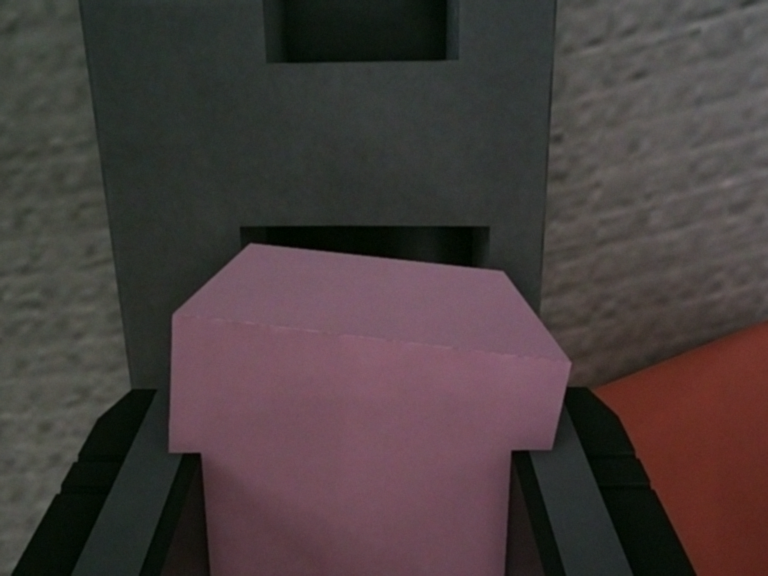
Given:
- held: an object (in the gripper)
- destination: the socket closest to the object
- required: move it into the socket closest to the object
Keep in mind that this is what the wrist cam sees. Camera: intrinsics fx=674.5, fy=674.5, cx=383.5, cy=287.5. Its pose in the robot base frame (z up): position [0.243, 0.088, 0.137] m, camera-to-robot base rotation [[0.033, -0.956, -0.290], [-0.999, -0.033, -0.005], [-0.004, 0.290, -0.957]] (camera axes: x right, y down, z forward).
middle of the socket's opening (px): x=369, y=344
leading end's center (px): x=365, y=377
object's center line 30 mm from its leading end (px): x=361, y=494
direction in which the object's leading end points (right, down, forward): [-0.01, -0.26, 0.97]
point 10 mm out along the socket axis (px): x=367, y=371
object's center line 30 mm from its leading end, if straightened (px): x=356, y=503
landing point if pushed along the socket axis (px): x=367, y=354

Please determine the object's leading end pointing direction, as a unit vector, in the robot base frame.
[-0.03, 0.02, -1.00]

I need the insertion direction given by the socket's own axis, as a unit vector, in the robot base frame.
[0.00, 0.00, -1.00]

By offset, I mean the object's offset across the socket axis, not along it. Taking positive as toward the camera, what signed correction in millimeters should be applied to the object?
+2 mm

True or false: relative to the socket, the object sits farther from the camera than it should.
True

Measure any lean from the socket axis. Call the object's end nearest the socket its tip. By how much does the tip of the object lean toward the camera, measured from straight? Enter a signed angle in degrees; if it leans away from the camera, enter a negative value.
-2°

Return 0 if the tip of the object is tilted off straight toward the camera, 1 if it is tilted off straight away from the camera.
1

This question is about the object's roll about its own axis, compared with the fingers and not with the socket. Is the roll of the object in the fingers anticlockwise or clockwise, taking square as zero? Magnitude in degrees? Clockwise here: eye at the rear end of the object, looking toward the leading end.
clockwise, 6°

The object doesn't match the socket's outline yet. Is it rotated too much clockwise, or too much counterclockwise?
It's rotated too much clockwise.

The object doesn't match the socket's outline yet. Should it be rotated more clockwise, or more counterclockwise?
It should be rotated more counterclockwise.

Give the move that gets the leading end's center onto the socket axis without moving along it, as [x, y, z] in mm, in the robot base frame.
[1.6, -0.2, 0.0]
